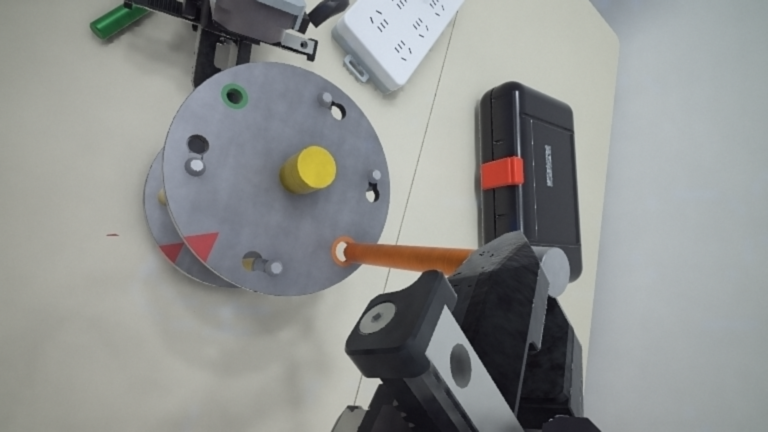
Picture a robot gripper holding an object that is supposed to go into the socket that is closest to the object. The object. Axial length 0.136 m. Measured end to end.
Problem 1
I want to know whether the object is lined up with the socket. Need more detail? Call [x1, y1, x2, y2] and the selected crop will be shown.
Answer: [310, 210, 410, 310]
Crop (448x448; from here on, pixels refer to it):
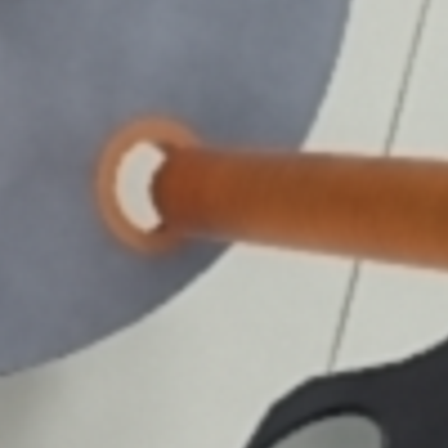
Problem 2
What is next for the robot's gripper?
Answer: Swing the object's tail end 4.5° toward the top of the picture, pivoting on its leading end. Shift the object 0.7 mm toward the top of the picture and 1.7 mm nearer to the camera. Then push it straight in.
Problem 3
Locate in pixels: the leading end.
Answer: x=177, y=189
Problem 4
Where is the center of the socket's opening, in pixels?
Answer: x=157, y=185
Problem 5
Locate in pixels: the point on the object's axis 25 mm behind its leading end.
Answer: x=276, y=198
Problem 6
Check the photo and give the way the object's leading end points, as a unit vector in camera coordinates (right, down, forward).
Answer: [-0.56, 0.03, 0.83]
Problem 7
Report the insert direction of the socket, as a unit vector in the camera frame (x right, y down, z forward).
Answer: [-0.58, 0.11, 0.81]
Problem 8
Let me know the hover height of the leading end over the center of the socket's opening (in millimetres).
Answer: 2.5
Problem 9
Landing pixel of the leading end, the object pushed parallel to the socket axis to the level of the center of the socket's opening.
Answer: x=168, y=189
